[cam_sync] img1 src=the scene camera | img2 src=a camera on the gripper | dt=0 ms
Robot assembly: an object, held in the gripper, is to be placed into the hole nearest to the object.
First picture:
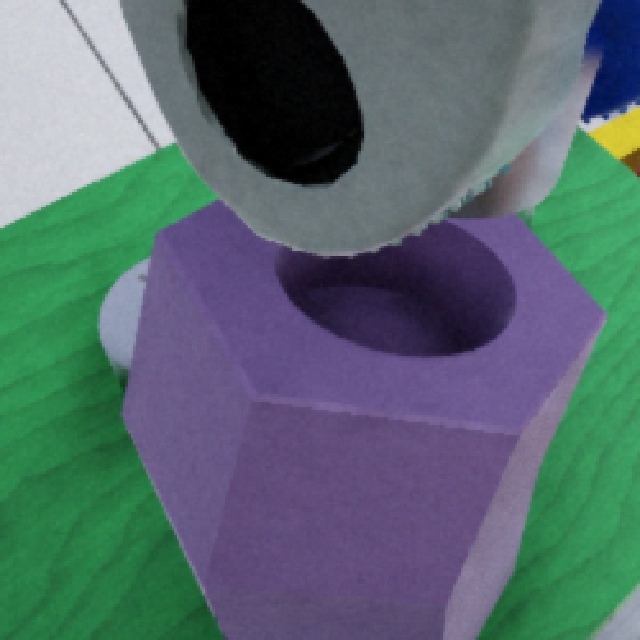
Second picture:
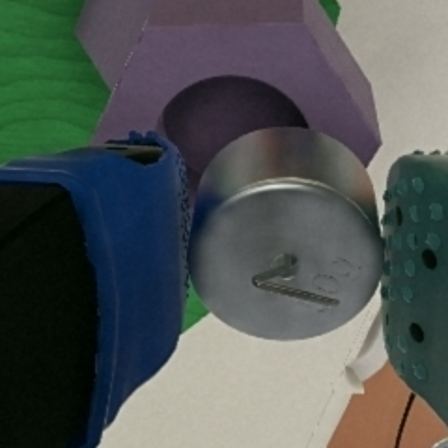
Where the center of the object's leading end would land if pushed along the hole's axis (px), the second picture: x=287, y=139
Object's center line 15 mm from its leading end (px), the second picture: x=285, y=267
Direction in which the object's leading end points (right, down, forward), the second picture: [-0.02, -0.49, 0.87]
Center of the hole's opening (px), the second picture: x=232, y=150
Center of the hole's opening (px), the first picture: x=401, y=273

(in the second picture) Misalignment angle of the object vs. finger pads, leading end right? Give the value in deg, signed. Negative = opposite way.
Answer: -0.3

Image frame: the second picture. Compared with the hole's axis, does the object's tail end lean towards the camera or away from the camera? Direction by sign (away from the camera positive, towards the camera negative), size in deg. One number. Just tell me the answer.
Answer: 1.4
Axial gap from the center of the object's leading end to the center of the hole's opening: 21.1 mm
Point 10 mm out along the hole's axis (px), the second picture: x=228, y=179
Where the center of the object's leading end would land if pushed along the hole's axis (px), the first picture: x=368, y=320

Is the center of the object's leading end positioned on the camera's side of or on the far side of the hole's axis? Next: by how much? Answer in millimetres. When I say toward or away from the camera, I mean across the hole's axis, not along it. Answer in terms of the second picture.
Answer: 2.7 mm to the camera's side

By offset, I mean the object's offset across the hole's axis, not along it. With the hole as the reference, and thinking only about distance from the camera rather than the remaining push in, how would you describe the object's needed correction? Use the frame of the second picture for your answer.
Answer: Further from the camera
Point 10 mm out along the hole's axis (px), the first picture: x=425, y=198

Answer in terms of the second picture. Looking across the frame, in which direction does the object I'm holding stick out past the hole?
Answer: To the right.
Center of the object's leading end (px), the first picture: x=424, y=142
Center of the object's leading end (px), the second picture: x=285, y=204
